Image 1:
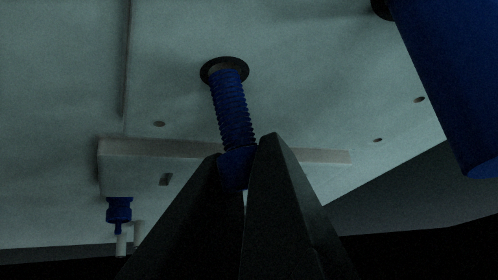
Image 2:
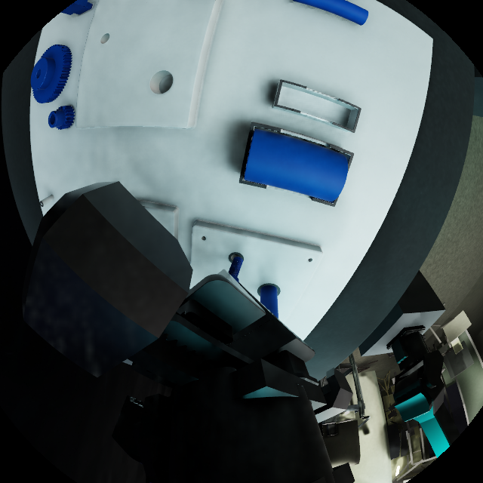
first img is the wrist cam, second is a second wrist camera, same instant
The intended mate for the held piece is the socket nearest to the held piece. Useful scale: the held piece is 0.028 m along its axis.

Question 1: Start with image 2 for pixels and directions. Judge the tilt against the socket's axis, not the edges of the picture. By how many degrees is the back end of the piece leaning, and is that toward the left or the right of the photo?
9°, toward the left.

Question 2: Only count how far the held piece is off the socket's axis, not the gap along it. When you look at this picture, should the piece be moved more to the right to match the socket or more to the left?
left

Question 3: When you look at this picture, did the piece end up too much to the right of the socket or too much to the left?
right

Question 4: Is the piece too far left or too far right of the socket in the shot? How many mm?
Right, 2 mm

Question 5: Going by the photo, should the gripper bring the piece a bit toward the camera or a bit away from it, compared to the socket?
A bit away from the camera, 1 mm.

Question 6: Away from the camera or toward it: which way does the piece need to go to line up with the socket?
away

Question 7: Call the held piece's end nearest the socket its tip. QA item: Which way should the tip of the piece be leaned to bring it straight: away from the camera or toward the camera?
The tip should be leaned 10° away from the camera.
